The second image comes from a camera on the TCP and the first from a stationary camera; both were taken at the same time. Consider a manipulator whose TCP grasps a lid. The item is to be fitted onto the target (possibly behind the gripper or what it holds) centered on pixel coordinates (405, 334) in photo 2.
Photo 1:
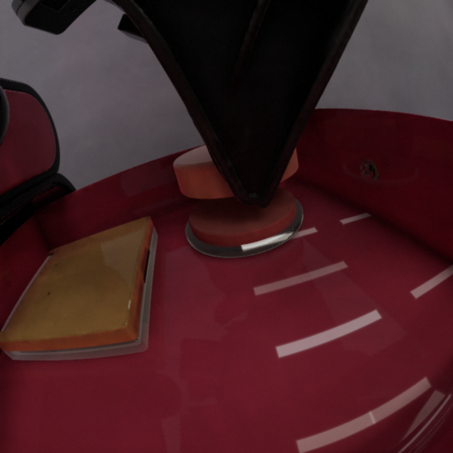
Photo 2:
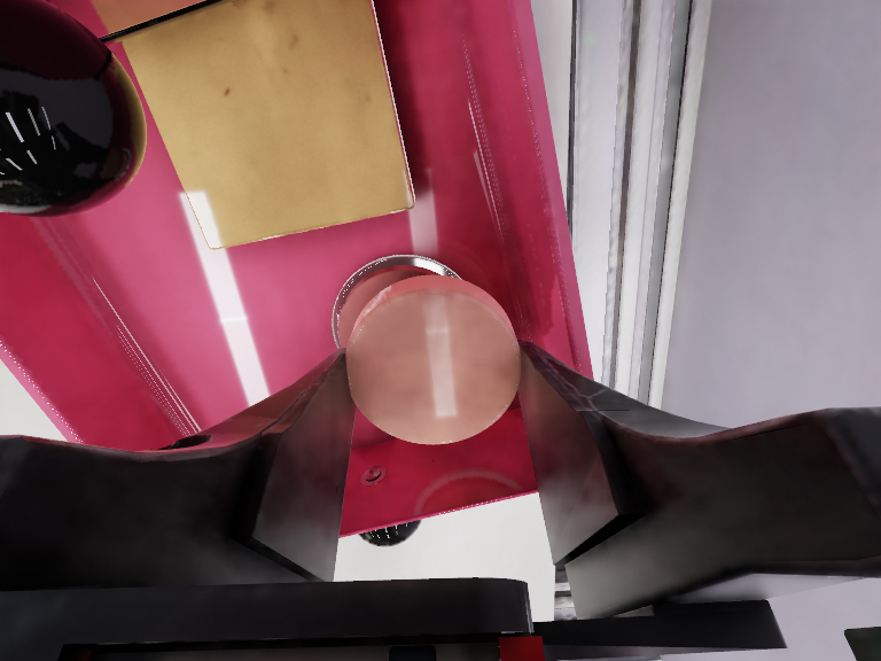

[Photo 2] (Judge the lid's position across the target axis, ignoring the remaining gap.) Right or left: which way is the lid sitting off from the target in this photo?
right
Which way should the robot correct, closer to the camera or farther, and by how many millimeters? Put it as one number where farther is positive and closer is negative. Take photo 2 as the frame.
-1.4 mm
